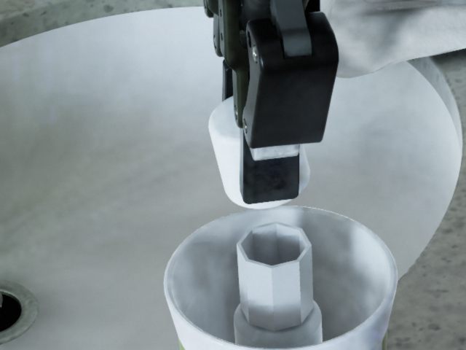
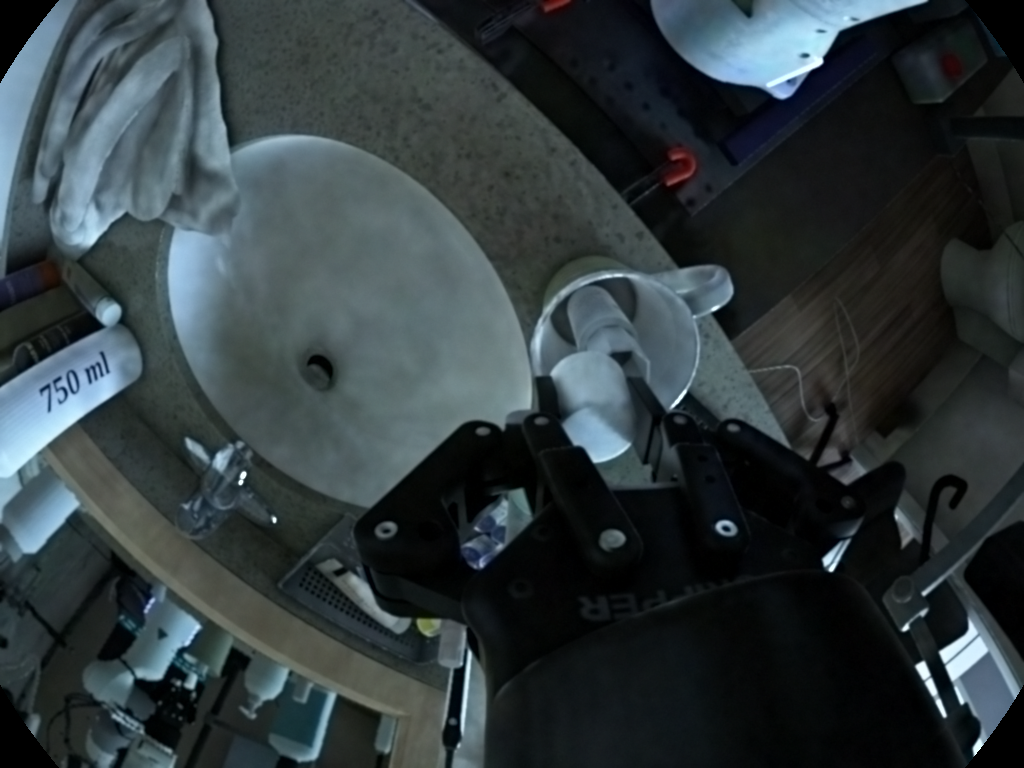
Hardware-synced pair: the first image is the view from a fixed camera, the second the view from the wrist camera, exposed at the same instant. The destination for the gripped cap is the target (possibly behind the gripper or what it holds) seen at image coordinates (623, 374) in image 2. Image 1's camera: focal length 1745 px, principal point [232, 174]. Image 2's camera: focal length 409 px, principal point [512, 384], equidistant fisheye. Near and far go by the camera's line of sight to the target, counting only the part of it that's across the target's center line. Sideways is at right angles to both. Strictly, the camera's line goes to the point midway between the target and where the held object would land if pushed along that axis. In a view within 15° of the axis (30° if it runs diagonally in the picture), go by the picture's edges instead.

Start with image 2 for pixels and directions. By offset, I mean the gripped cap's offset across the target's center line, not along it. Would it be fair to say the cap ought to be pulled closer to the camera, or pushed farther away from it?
pushed
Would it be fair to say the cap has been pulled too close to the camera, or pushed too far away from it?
pulled
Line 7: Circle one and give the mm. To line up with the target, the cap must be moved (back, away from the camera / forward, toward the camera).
Back, away from the camera, 10.8 mm
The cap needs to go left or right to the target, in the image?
Right
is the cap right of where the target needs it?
no
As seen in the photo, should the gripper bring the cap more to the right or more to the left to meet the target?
It should bring it more to the right.
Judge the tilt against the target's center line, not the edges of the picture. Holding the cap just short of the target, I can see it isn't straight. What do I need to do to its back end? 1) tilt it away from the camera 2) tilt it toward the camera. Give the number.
2
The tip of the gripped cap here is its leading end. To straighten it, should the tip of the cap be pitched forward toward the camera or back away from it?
The tip should be pitched back away from the camera.
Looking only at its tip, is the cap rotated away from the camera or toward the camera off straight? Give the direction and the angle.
Toward the camera, 9°
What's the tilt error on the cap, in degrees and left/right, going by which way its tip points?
3° right
